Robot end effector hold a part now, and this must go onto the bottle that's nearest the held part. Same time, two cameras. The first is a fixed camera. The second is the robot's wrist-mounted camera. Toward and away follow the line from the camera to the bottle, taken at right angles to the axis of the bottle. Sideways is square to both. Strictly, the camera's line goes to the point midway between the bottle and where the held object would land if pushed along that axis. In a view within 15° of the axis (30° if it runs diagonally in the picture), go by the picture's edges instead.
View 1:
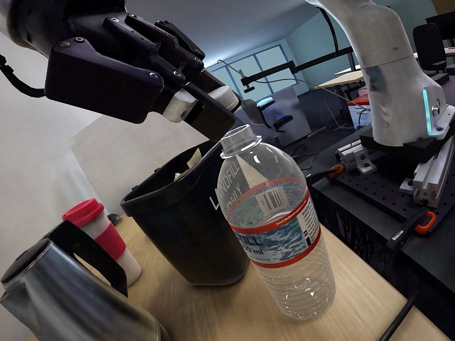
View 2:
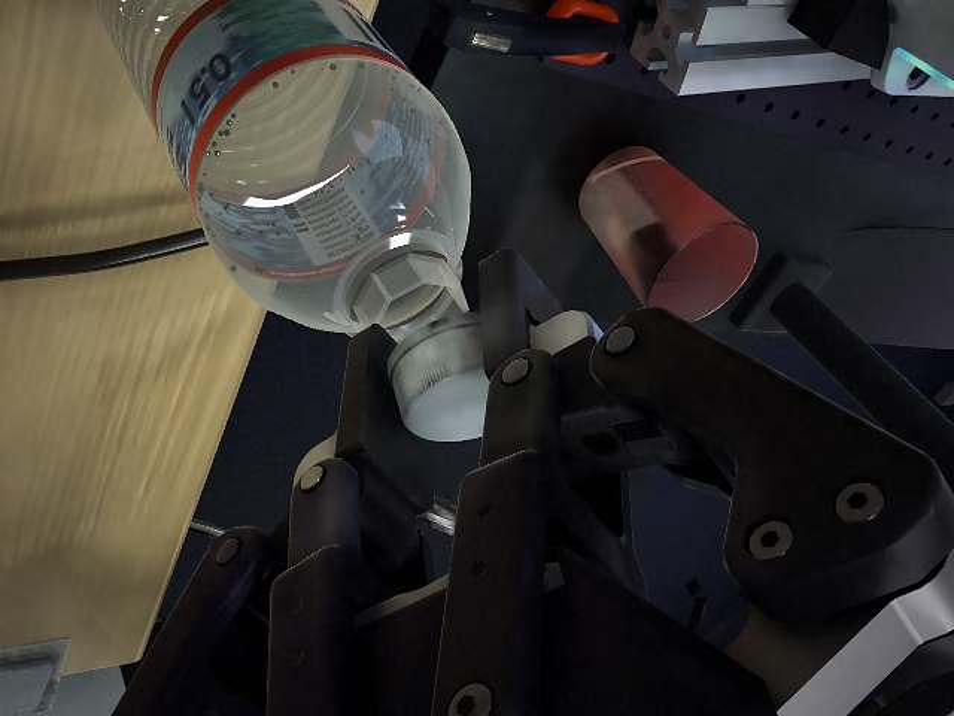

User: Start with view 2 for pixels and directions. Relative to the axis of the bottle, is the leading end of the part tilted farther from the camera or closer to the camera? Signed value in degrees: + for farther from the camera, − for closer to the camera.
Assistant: -5
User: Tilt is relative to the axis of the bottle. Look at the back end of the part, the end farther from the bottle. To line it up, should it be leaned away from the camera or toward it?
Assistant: Toward it
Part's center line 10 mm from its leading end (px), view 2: [470, 397]
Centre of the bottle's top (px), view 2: [419, 321]
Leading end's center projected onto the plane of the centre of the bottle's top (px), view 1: [230, 132]
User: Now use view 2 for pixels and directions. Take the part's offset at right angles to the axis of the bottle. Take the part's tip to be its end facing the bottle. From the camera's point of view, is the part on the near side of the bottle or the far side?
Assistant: The near side.
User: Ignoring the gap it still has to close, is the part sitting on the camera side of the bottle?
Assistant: Yes
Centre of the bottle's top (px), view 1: [233, 131]
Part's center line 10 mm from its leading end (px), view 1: [212, 98]
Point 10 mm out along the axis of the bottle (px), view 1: [227, 118]
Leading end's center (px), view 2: [458, 354]
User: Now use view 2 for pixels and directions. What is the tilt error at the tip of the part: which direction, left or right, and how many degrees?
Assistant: Right, 15°
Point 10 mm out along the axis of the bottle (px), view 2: [440, 352]
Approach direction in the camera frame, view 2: [-0.45, -0.66, 0.60]
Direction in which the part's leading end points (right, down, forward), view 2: [-0.24, -0.82, 0.52]
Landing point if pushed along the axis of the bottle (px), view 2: [423, 302]
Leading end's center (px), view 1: [220, 110]
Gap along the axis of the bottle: 17 mm
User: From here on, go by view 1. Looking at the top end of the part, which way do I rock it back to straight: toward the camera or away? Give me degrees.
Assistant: Away from the camera, 15°
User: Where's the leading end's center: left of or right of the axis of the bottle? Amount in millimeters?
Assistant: 2 mm left
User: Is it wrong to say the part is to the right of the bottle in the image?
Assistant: Yes
